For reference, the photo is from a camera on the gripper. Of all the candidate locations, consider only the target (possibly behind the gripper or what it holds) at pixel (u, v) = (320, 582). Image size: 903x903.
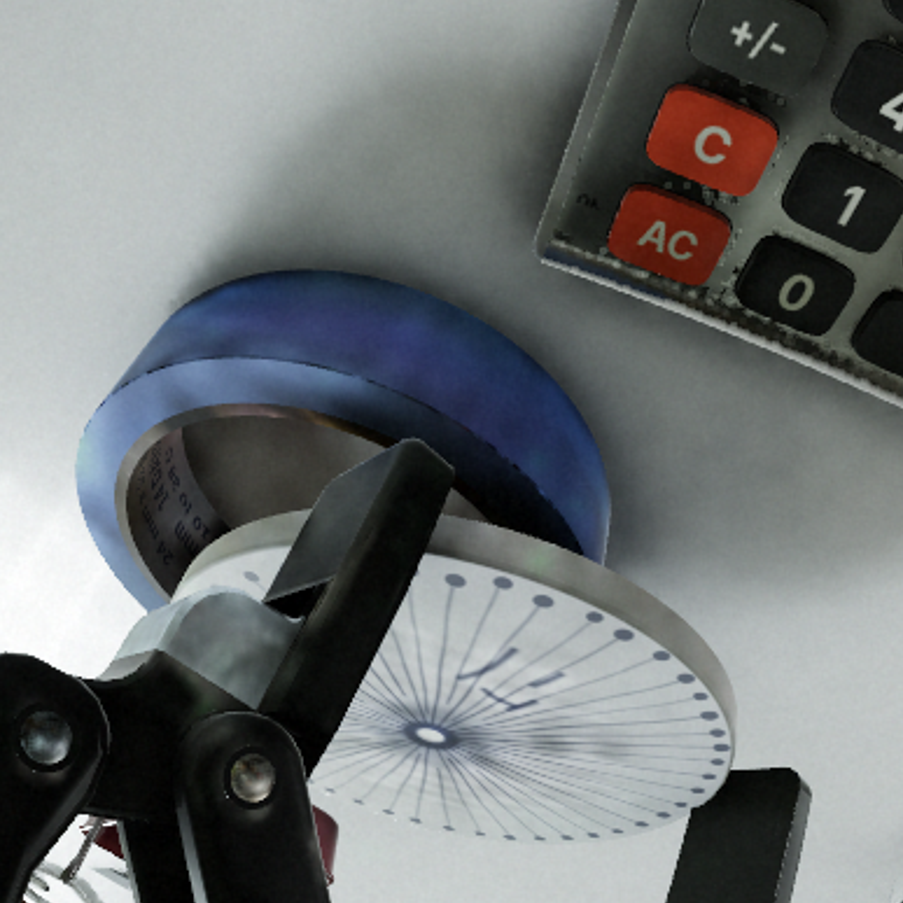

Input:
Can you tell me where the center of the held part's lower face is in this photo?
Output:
(447, 697)
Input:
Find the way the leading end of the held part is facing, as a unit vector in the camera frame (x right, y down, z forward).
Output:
[0.27, -0.71, 0.65]
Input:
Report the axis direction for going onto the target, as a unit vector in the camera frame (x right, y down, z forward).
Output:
[0.26, -0.69, 0.68]
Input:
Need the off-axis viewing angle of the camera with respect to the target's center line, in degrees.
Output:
55 degrees
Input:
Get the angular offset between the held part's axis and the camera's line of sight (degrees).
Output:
62 degrees
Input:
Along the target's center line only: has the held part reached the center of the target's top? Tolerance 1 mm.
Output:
no
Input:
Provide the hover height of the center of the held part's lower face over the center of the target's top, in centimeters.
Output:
0.79 cm
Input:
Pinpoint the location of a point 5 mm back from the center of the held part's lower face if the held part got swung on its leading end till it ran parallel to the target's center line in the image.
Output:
(441, 720)
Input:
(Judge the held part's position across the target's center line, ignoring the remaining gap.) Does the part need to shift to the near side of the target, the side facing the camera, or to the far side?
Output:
near
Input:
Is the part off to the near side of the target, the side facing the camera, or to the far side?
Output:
far
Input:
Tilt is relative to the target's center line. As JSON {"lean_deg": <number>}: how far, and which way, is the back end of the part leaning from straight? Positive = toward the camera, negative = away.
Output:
{"lean_deg": -2}
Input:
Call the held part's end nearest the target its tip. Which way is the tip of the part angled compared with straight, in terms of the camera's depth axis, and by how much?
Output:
Toward the camera, 2°
